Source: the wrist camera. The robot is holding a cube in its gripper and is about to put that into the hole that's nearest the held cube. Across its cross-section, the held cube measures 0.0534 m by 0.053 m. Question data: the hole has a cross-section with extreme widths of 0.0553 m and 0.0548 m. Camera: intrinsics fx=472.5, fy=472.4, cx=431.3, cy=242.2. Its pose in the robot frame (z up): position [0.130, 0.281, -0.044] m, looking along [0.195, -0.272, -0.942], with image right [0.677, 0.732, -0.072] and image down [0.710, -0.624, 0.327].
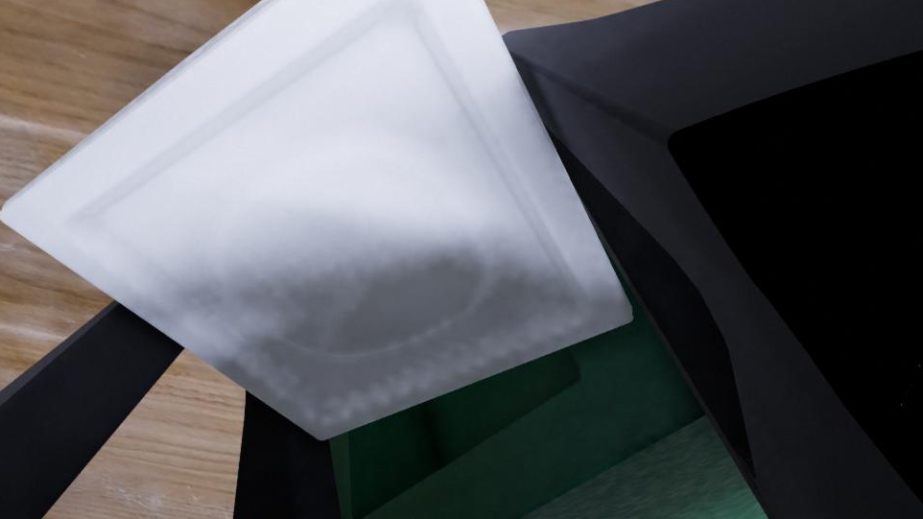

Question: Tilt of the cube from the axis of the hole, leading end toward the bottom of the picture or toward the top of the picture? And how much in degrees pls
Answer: down, 11 degrees

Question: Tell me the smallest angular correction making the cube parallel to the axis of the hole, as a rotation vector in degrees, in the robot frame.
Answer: [4, 3, 10]

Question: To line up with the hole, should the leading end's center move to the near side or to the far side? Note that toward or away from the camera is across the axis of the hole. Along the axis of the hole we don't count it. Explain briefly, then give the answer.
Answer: Leading end at (450, 271), hole at (430, 342)
Gap along the axis ≈ 15.1 mm
Pushed straight in, it lands at (496, 307)
Its miss has a component of 35.0 px to the near side
Scale that way ≈ 3.09 px/mm
Offset = 35.0 / 3.09 = 11.3 mm
So: far side

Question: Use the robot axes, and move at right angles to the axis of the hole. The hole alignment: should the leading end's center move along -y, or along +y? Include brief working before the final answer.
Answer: Move toward the bottom of the picture ≈ 14.2 mm, along [0.17, -0.90, 0.41]
Move to the far side ≈ 11.3 mm, along [-0.34, -0.44, -0.83]
y: 14.2 × -0.9 + 11.3 × -0.44 = -17.8 mm
So: -y

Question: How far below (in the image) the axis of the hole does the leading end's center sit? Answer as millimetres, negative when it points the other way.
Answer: -14.2

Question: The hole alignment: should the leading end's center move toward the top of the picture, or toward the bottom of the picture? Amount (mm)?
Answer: down, 14.2 mm

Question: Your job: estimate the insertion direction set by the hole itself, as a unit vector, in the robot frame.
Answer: [0.92, 0.00, -0.38]

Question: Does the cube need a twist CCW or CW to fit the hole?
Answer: It needs a 7° twist CCW.

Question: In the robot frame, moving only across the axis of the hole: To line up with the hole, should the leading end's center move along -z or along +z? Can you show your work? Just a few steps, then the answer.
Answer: Move toward the bottom of the picture ≈ 14.2 mm, along [0.17, -0.90, 0.41]
Move to the far side ≈ 11.3 mm, along [-0.34, -0.44, -0.83]
z: 14.2 × 0.41 + 11.3 × -0.83 = -3.6 mm
So: -z

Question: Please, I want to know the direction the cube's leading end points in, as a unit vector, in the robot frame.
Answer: [0.93, -0.19, -0.32]

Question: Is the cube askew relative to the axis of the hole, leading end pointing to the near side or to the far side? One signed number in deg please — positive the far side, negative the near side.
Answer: 2

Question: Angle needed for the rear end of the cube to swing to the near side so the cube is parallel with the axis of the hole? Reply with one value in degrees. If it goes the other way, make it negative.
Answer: -2

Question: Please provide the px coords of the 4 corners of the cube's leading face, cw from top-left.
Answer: (352, 244), (546, 142), (640, 323), (320, 445)

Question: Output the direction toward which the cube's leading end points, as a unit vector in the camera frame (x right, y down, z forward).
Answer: [0.51, 0.67, 0.54]

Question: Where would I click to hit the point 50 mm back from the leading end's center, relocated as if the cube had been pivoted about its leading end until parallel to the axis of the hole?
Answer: (215, 86)
